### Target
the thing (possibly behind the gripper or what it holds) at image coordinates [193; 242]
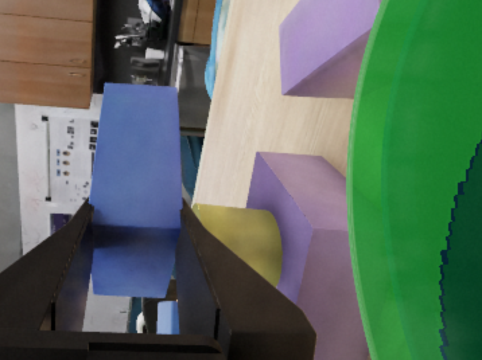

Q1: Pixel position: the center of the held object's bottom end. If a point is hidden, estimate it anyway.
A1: [171, 192]

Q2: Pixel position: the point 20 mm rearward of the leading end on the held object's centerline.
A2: [131, 190]

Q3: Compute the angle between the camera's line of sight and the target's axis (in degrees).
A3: 79 degrees

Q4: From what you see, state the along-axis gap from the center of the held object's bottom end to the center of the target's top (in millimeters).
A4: 12 mm

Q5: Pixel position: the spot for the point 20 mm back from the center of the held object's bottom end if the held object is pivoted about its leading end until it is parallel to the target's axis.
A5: [131, 190]

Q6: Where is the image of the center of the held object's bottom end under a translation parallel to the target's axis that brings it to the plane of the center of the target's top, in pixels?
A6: [196, 194]

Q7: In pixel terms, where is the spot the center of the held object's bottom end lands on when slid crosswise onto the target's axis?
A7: [168, 241]

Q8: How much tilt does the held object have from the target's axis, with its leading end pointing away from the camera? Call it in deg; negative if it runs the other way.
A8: -2

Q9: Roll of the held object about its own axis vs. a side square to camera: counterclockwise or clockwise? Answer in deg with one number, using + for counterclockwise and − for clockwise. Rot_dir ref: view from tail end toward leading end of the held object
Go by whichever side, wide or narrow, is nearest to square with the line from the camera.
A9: +32

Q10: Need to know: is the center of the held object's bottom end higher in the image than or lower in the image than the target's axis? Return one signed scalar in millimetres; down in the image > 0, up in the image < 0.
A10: -23
